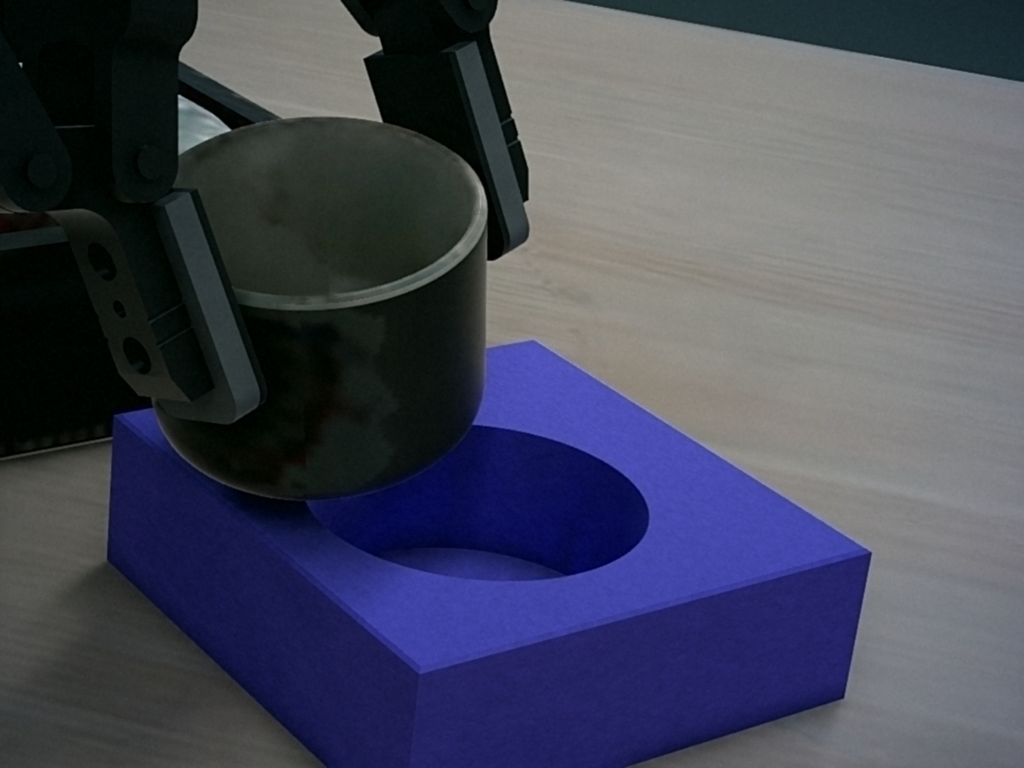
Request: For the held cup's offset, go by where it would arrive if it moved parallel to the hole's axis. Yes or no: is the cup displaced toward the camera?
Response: No

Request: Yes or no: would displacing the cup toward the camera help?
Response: Yes

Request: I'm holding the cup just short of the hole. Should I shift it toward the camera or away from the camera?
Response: I should shift it toward the camera.

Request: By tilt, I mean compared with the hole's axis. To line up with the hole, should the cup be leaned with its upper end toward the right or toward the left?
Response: Its upper end should be leaned toward the right.

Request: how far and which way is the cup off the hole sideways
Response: 28.9 mm left

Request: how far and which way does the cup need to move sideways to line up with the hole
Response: 28.9 mm right

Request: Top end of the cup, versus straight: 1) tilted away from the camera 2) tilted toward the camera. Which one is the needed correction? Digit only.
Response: 1

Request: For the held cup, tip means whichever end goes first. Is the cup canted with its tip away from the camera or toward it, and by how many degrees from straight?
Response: Tip away from the camera, 13.4°

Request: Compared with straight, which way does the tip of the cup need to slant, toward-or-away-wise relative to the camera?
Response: Toward the camera
